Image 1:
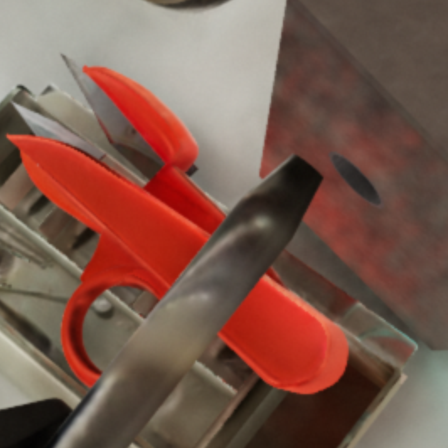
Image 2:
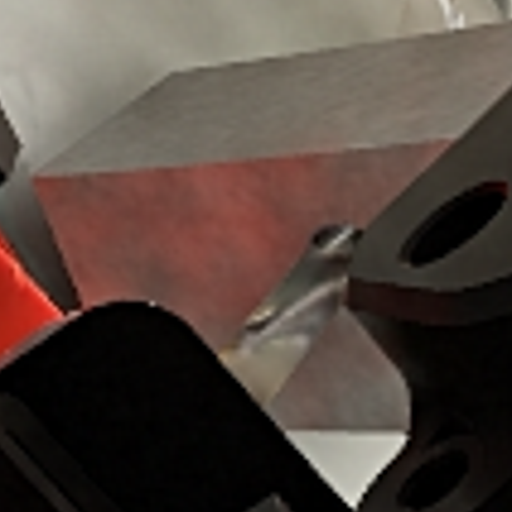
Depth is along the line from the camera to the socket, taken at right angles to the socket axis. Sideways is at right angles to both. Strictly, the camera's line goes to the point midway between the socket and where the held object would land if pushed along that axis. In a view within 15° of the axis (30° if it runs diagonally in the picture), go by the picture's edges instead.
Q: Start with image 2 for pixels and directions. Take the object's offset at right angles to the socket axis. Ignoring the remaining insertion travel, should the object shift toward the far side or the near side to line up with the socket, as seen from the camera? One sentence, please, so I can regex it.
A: It should shift toward the far side.

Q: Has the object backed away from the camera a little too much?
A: No

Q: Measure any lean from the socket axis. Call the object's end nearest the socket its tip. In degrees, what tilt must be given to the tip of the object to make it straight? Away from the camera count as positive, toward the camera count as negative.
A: +9.0°

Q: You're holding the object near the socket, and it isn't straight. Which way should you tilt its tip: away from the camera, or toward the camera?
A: away

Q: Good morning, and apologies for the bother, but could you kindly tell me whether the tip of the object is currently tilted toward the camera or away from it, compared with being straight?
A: Toward
